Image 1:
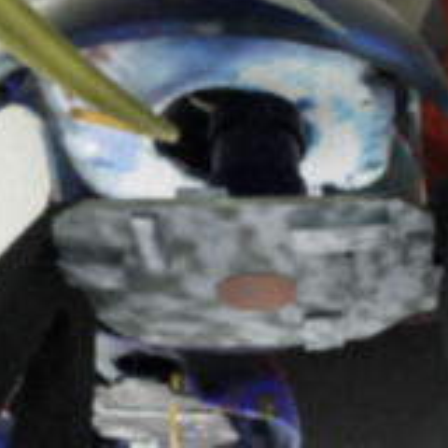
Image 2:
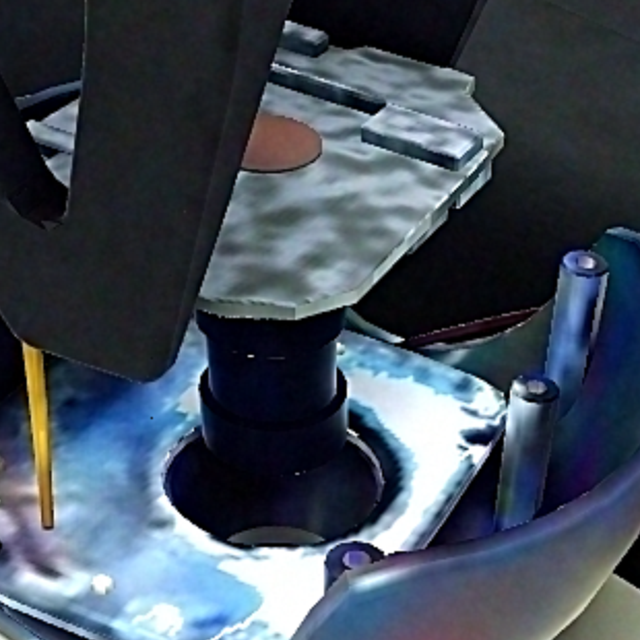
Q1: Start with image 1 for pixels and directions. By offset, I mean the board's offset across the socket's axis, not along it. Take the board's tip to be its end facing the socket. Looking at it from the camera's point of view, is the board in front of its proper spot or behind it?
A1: front

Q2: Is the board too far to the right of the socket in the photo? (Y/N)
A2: Y

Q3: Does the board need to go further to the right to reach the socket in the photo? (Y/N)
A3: N
